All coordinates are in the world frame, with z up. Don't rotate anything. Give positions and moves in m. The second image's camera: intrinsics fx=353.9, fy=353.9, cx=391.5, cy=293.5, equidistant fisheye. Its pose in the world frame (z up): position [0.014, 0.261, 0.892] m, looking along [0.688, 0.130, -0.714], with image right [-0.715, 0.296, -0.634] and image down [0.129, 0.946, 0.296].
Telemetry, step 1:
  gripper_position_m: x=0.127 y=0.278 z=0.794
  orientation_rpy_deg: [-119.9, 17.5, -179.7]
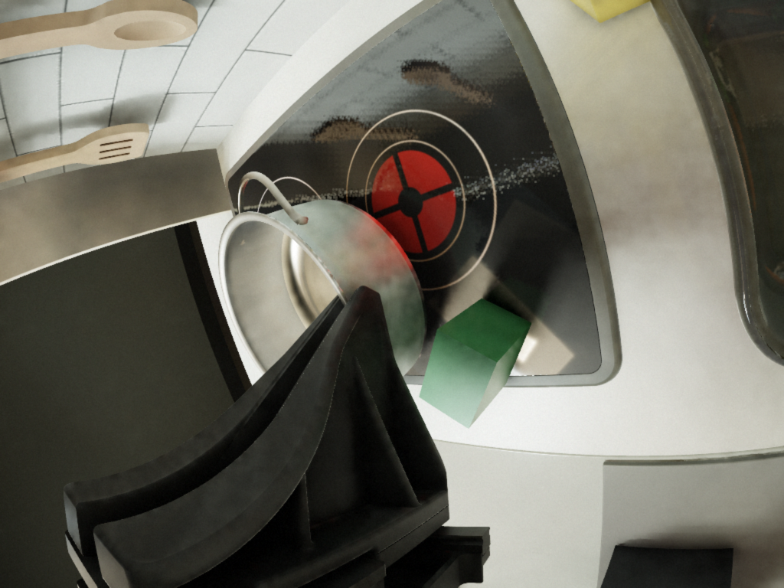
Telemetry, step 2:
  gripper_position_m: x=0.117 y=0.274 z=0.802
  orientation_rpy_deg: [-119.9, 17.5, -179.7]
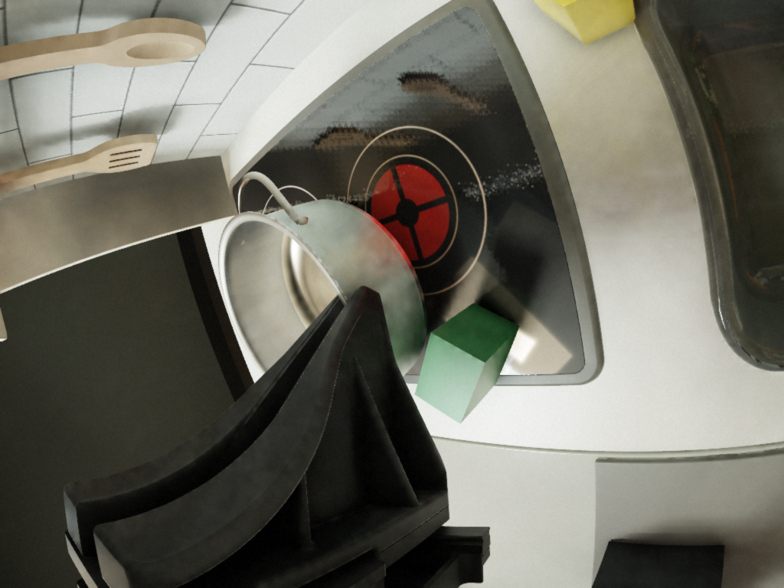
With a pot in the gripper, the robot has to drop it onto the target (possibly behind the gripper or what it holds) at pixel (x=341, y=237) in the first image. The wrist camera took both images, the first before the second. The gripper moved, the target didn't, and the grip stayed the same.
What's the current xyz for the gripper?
x=0.117 y=0.274 z=0.802

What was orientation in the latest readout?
[-119.9, 17.5, -179.7]
